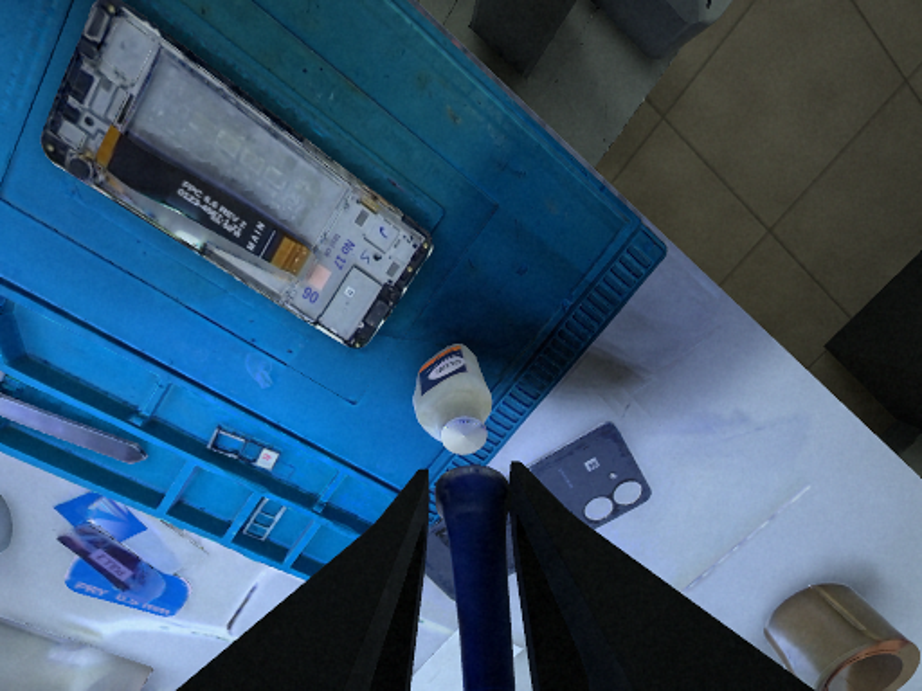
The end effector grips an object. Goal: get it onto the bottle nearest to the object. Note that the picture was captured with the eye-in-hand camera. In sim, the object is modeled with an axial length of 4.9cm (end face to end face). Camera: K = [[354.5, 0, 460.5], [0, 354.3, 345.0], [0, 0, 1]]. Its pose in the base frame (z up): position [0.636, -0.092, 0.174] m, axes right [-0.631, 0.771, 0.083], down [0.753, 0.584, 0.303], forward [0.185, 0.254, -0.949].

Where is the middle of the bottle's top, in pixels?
[464, 436]
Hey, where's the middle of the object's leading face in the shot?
[471, 488]
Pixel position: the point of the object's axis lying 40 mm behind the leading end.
[487, 650]
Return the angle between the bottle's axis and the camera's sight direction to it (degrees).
32 degrees
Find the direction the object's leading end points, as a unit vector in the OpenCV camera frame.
[-0.05, -0.48, 0.88]
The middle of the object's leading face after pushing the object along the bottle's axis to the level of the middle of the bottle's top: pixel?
[463, 436]
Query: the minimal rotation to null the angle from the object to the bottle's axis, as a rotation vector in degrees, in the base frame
[5, -9, 0]
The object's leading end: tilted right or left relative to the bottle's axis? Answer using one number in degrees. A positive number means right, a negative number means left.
+3
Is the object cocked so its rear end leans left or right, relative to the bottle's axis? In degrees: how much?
left, 3 degrees
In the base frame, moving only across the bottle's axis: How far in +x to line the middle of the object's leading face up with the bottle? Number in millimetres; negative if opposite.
0
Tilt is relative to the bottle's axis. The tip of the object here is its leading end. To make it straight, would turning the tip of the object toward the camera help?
No
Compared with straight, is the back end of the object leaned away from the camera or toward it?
Away from the camera
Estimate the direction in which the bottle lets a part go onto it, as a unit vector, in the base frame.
[0.00, 0.00, -1.00]
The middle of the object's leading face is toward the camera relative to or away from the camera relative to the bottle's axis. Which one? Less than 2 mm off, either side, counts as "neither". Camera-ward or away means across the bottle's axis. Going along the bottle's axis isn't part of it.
neither
